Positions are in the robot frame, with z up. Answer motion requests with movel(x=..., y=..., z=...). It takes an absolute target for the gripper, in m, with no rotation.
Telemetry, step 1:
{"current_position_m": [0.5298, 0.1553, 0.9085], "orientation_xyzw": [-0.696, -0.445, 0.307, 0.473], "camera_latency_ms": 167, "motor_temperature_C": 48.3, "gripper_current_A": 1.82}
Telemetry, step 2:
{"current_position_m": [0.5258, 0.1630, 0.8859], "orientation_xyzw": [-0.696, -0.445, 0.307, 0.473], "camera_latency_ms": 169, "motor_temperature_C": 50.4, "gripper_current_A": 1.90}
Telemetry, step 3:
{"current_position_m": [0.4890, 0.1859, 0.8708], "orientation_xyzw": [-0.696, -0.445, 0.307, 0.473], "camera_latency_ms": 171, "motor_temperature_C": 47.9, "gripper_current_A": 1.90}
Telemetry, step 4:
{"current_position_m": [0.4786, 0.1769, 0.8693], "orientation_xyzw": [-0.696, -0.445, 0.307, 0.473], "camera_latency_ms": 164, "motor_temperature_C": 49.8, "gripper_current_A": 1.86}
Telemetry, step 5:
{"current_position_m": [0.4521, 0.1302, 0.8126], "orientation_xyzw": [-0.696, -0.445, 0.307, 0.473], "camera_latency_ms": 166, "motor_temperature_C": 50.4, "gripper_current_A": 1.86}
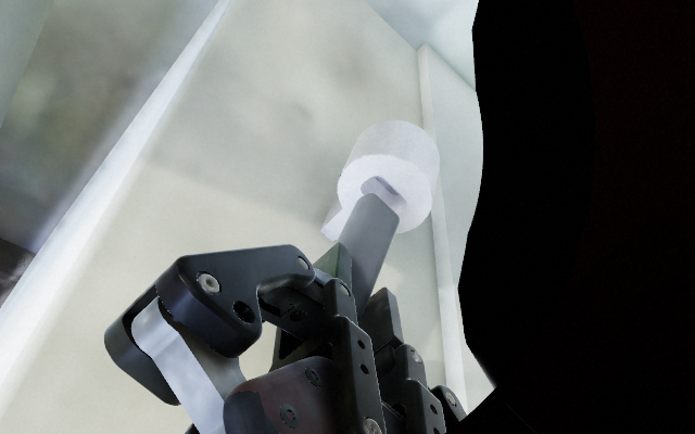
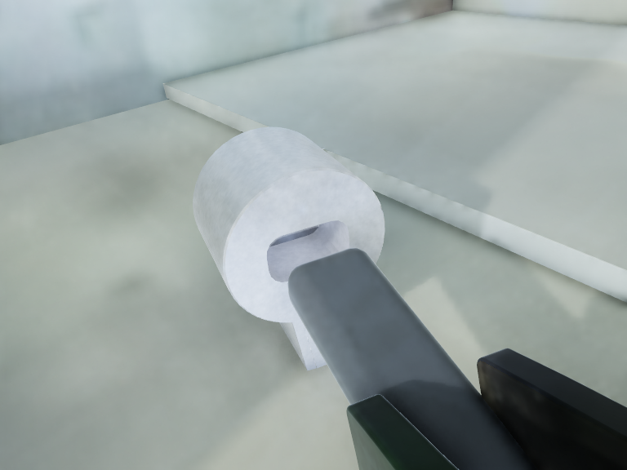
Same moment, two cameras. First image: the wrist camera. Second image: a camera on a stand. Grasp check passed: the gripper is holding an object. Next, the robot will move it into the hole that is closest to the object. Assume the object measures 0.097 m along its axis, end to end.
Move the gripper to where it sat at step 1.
movel(x=0.5298, y=0.1553, z=0.9085)
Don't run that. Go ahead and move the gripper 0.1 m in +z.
movel(x=0.4521, y=0.1302, z=0.9126)
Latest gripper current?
1.86 A
